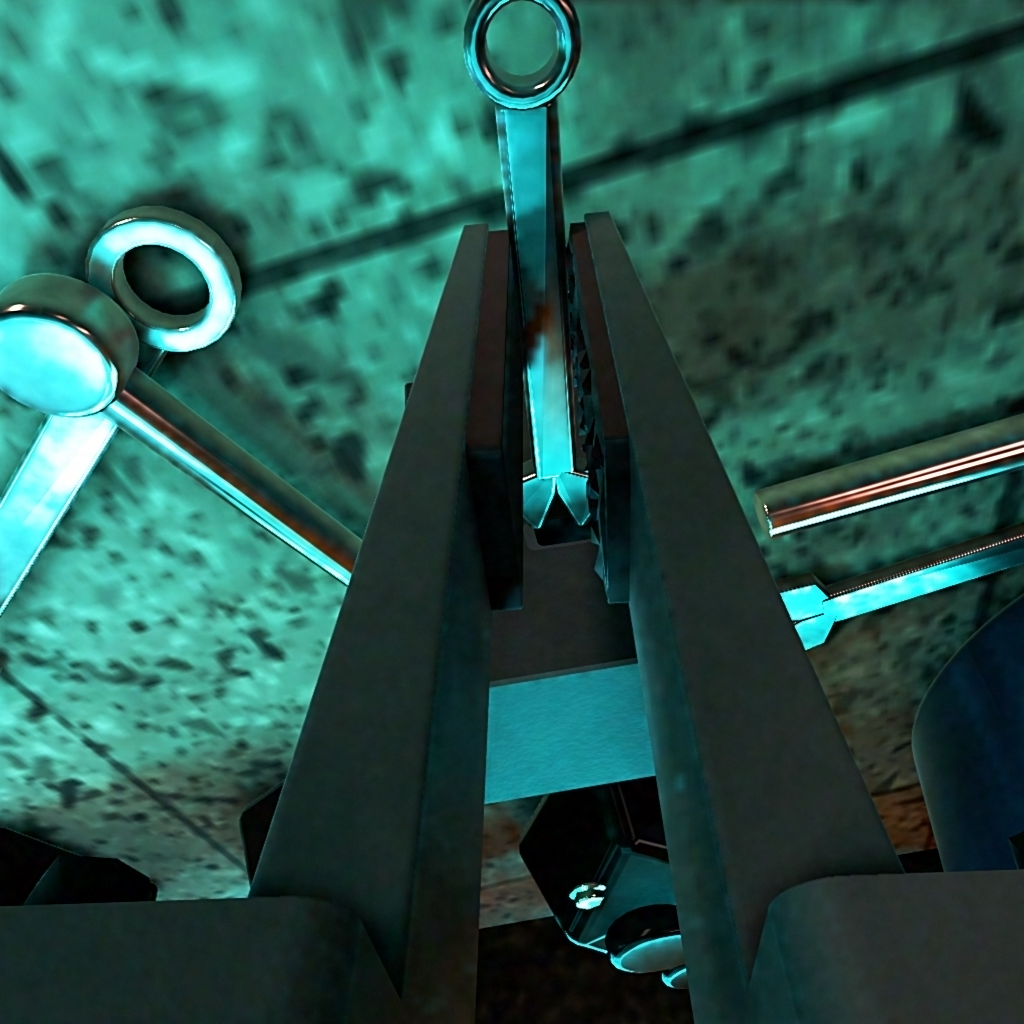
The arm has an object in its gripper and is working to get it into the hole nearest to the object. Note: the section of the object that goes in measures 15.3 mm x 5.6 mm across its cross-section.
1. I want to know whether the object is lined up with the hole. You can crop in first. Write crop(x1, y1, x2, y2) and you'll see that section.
crop(330, 190, 740, 600)
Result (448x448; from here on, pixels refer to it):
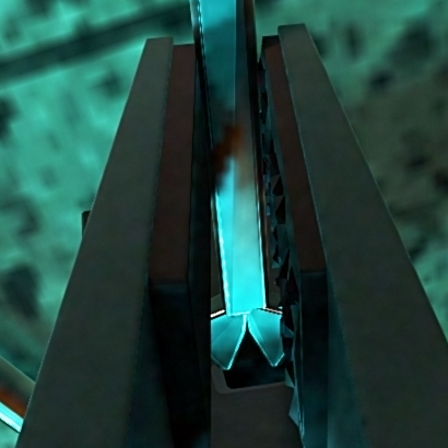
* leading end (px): (249, 360)
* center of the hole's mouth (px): (273, 368)
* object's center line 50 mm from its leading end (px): (226, 60)
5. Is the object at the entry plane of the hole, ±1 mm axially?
yes
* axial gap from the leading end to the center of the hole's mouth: 0.6 mm
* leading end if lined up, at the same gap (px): (273, 365)
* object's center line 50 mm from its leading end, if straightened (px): (223, 58)
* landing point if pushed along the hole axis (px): (250, 363)
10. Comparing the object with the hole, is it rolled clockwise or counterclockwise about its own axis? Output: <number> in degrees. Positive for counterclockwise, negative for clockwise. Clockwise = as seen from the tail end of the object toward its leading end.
-7
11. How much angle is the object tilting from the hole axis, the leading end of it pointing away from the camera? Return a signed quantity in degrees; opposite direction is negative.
1
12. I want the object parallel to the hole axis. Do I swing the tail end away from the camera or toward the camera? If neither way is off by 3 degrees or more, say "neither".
neither
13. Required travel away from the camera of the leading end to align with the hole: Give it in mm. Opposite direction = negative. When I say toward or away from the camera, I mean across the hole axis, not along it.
-1.6
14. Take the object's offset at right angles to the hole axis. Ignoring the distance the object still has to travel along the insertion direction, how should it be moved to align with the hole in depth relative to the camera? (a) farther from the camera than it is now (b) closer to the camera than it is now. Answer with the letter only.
b
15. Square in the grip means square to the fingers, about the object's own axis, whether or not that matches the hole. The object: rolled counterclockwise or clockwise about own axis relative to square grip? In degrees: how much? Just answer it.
0 degrees
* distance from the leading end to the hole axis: 4.1 mm
